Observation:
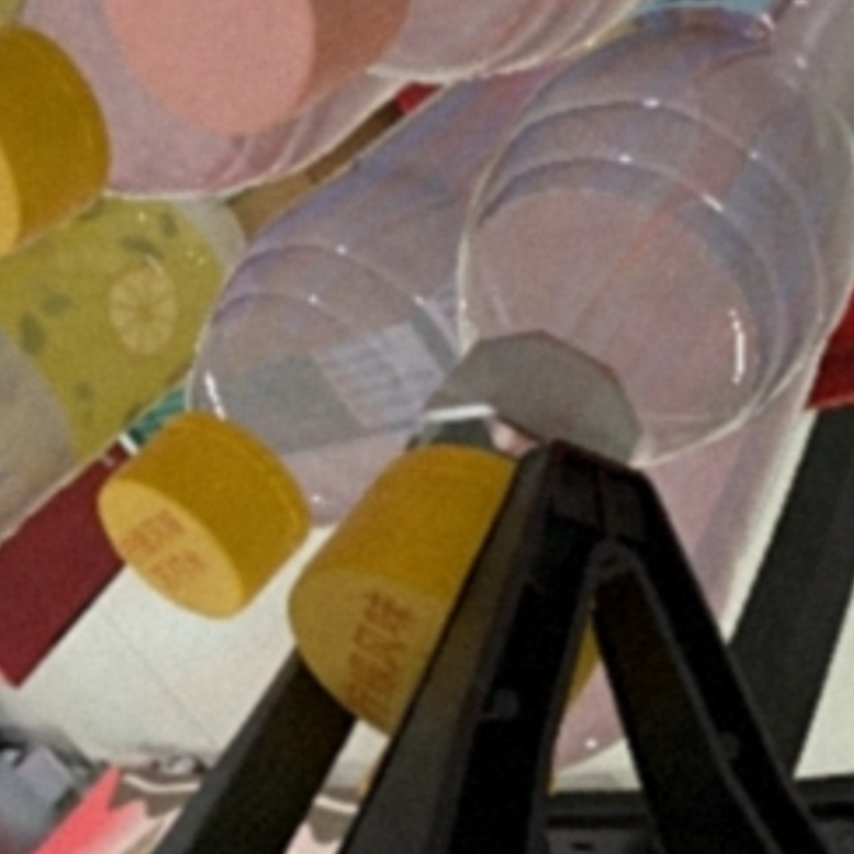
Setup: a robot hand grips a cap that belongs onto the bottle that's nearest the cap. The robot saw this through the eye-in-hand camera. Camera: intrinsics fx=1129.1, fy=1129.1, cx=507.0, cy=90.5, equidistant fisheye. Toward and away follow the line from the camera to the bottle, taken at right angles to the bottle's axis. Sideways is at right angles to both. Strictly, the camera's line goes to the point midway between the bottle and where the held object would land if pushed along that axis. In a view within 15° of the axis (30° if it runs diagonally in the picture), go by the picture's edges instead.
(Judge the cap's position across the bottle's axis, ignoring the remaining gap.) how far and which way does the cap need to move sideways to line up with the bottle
4.4 mm left
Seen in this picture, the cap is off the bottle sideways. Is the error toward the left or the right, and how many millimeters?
Toward the right, 4.4 mm
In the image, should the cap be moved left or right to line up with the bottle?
Left
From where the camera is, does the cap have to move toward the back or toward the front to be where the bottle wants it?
back
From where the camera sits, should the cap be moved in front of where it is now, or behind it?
behind
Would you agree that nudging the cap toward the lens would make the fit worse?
Yes
